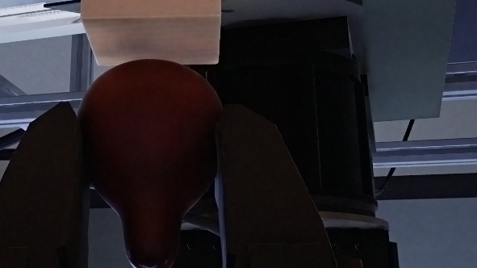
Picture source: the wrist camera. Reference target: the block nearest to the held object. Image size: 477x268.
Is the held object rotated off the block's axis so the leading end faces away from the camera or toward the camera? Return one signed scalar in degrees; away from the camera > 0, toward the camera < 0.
21
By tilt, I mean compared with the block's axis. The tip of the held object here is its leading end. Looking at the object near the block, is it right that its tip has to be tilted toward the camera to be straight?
Yes
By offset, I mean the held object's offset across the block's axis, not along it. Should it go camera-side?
Yes.
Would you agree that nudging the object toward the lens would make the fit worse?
No
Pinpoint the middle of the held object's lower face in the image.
[150, 89]
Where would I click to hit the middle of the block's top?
[153, 43]
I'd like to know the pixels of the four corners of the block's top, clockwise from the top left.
[78, 19], [222, 16], [219, 65], [96, 66]
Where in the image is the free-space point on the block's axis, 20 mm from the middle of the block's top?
[153, 130]
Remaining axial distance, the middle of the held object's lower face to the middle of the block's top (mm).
9.6 mm
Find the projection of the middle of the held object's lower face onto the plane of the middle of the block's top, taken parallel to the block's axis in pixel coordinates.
[150, 48]
